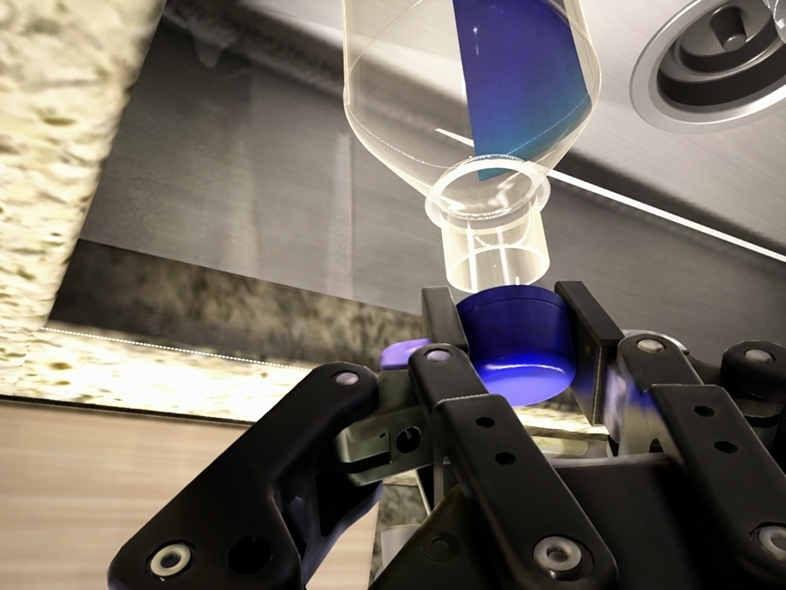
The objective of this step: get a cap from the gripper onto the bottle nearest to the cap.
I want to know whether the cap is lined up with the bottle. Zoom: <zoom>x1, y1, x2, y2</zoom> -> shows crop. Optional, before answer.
<zoom>350, 210, 590, 450</zoom>
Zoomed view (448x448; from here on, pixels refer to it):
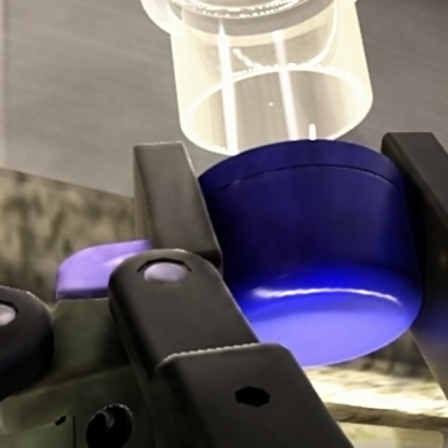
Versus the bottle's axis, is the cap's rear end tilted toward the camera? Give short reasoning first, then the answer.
If it were straight, the cap would be seen about 66° from end-on
It's seen about 60° from end-on
Its rear end leans 66 - 60 = 6° toward the camera, so its leading end points away from the camera
=> yes
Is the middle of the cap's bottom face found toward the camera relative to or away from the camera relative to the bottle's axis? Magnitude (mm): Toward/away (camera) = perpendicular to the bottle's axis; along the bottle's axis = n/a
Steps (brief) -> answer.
Leading end at (289, 198), bottle at (275, 112)
Gap along the axis ≈ 7.9 mm
Pushed straight on, it lands at (281, 146)
Its miss has a component of 34.7 px away from the camera
Scale that way ≈ 3.37 px/mm
Offset = 34.7 / 3.37 = 10.3 mm
=> 10.3 mm away
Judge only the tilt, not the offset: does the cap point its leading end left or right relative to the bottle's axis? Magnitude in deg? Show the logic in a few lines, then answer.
Leading end at (289, 198)
10 mm back along its center line: (300, 263)
If it were straight, that would be at (300, 266)
The difference has a component of 1.0 px right
At about 7.65 px/mm, that's 1.0 / 7.65 = 0.1 mm
Its rear end leans asin(0.1 / 10) = 1° that way, so its leading end points left
=> 1° left
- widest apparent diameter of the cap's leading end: 222 px
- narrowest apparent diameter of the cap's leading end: 109 px
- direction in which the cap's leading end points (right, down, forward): [-0.05, -0.84, 0.54]
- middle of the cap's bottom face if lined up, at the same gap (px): (283, 166)
